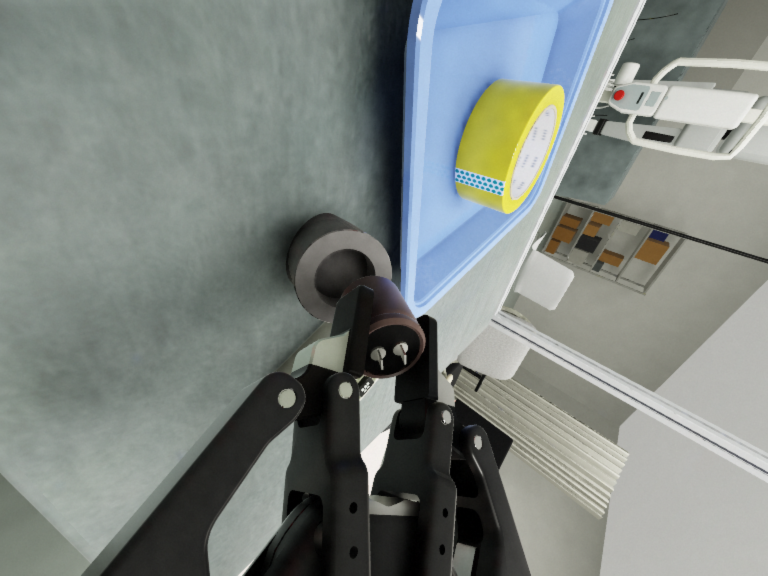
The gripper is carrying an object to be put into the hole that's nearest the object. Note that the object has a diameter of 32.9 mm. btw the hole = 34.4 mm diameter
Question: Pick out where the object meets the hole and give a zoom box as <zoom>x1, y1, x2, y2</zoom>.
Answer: <zoom>270, 210, 480, 420</zoom>
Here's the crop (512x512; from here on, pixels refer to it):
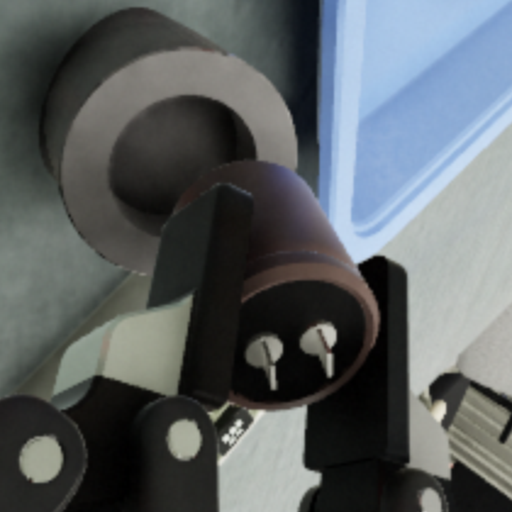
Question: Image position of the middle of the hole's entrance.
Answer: (185, 169)
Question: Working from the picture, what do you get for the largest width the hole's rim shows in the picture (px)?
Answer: 153
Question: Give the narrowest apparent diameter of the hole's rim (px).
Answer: 139
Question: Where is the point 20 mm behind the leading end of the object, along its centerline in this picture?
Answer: (265, 280)
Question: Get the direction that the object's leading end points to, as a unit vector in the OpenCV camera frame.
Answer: [-0.25, -0.49, 0.83]
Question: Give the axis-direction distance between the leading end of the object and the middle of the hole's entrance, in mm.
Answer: 14.9
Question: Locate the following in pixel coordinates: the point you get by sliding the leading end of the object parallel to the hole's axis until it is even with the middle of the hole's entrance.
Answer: (222, 199)
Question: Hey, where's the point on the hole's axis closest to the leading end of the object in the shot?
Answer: (203, 193)
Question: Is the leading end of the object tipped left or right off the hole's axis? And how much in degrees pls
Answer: 7 deg right
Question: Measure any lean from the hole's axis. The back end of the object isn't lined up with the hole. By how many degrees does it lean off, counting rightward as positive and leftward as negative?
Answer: -7°
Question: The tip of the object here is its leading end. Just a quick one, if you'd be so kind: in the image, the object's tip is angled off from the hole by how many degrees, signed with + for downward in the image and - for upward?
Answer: -8°
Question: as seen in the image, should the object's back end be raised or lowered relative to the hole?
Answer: it should be raised.
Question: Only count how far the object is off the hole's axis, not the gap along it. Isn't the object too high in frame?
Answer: No
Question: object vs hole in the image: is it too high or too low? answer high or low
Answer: low
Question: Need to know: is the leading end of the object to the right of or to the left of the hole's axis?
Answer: Right
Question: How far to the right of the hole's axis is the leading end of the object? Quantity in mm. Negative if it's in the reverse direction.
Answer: +8.5
